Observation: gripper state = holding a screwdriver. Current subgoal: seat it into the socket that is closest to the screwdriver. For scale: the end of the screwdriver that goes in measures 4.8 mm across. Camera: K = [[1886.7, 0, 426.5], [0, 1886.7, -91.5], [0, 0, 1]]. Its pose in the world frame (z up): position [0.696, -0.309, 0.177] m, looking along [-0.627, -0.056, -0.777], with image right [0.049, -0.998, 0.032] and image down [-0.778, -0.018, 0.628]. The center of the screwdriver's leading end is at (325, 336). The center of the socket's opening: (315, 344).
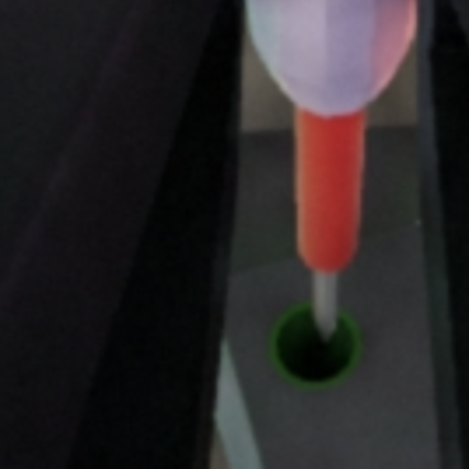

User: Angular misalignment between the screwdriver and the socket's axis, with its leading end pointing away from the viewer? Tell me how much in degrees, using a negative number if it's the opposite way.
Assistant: +3

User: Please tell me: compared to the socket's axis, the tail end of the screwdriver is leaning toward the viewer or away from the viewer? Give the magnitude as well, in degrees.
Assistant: Toward, 3°

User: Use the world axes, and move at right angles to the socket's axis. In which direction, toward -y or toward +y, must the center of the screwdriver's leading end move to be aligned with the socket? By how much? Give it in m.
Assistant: +y, 0.0008 m
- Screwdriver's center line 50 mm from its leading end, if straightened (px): (346, 55)

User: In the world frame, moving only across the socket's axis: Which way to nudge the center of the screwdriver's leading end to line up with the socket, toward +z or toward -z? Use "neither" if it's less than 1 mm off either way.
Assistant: -z
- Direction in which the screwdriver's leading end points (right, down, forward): [-0.05, 0.52, 0.85]
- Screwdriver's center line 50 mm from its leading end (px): (331, 93)

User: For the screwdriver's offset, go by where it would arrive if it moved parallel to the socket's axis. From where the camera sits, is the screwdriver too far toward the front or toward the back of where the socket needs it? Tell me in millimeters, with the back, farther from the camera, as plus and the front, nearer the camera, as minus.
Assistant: -1.6 mm

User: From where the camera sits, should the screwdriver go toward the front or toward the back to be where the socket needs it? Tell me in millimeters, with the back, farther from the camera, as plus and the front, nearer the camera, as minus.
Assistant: +1.6 mm

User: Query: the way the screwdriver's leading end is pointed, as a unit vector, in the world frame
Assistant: [-0.94, 0.00, -0.34]
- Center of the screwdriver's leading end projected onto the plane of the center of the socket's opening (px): (323, 362)

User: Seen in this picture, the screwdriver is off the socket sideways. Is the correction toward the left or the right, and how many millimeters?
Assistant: Toward the left, 0.8 mm
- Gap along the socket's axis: 0.0061 m

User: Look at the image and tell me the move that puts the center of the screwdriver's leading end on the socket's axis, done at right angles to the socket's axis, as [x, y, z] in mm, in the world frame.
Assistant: [0.5, 0.8, -1.6]

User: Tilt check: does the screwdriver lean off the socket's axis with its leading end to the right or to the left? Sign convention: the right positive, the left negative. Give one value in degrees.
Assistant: +1

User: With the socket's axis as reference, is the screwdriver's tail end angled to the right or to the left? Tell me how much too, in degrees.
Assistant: Left, 1°
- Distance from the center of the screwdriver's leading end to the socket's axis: 0.0018 m
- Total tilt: 4°
